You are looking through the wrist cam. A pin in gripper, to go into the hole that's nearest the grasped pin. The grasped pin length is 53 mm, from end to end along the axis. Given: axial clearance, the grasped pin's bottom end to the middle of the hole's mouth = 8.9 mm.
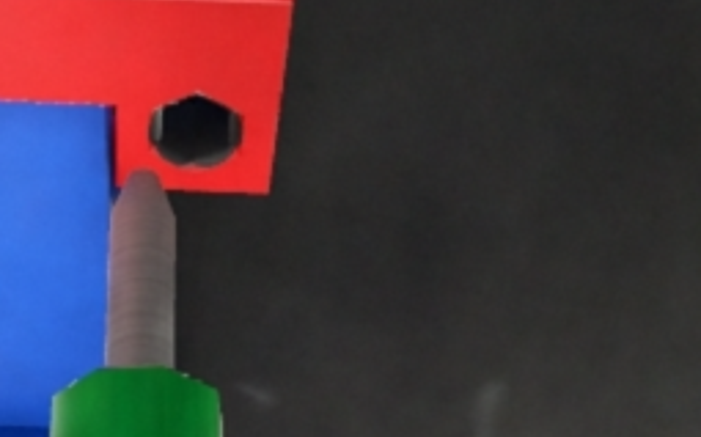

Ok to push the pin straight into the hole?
Not yet. Tilt the pin's rear end 7 deg nearer to the camera, pivoting on its leading end. Shift the pin 4.8 mm to the right and 2.8 mm further from the camera. Then guide it straight in.
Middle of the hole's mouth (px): (195, 134)
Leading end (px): (143, 175)
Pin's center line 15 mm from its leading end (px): (140, 312)
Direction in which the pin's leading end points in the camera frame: [0.01, -0.91, 0.41]
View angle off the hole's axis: 43 deg
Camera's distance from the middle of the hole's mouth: 13.2 cm
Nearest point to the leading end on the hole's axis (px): (193, 199)
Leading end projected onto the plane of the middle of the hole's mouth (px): (147, 109)
